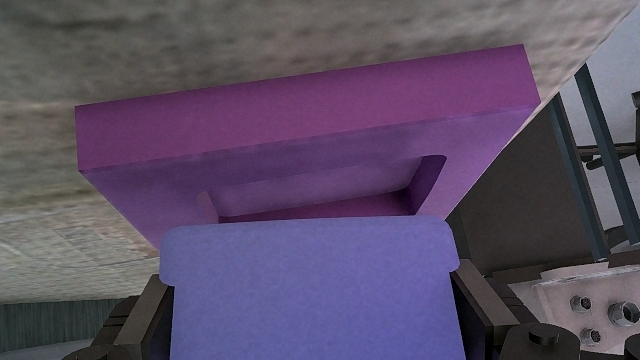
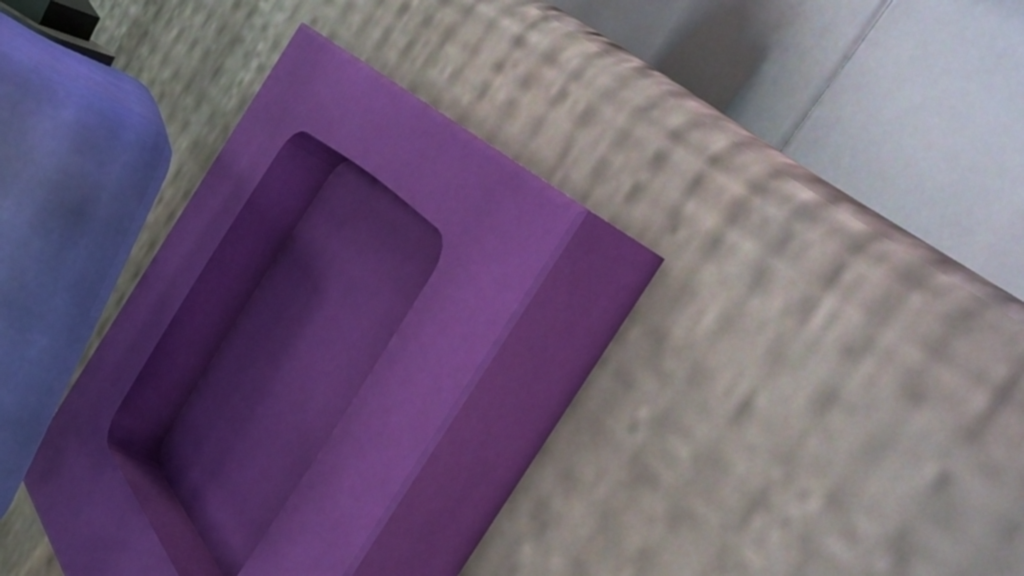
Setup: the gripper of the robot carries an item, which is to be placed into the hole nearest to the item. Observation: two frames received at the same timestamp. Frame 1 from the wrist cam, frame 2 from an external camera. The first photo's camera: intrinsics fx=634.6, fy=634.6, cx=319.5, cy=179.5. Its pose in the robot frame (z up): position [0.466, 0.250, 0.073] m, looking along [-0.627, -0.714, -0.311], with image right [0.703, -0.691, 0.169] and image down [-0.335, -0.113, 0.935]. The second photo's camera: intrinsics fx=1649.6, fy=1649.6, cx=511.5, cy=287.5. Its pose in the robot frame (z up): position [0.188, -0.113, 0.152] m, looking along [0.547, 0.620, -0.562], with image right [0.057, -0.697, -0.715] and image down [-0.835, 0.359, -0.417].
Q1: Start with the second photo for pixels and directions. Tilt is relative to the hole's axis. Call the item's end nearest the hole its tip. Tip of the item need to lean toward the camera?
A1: No
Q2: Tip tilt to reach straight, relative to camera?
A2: 15° away from the camera.
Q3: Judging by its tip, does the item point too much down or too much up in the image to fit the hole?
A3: up
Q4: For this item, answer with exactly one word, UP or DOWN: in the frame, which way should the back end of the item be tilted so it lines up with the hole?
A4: UP
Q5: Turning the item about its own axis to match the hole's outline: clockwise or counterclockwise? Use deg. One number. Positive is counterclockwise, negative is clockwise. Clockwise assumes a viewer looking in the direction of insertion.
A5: 0
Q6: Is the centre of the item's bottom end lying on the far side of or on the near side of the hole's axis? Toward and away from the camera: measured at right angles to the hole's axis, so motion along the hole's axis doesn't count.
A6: far side
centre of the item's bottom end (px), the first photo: [309, 274]
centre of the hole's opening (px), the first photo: [322, 207]
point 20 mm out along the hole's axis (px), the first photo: [333, 267]
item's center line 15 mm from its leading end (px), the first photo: [311, 325]
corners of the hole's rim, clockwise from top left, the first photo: [192, 190], [457, 150], [412, 219], [223, 249]
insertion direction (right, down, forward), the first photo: [-0.17, -0.94, 0.31]
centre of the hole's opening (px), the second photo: [257, 347]
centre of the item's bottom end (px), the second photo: [85, 290]
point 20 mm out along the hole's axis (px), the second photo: [162, 300]
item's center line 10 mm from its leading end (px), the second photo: [31, 268]
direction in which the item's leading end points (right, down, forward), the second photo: [0.86, 0.38, 0.34]
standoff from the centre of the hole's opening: 24.3 mm
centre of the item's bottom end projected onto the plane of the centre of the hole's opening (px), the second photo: [198, 345]
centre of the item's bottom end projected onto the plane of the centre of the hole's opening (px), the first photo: [295, 193]
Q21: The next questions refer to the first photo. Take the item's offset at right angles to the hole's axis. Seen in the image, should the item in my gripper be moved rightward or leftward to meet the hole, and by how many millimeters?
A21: Rightward, 7.4 mm
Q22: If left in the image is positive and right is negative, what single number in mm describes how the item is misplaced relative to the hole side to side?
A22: +7.4 mm
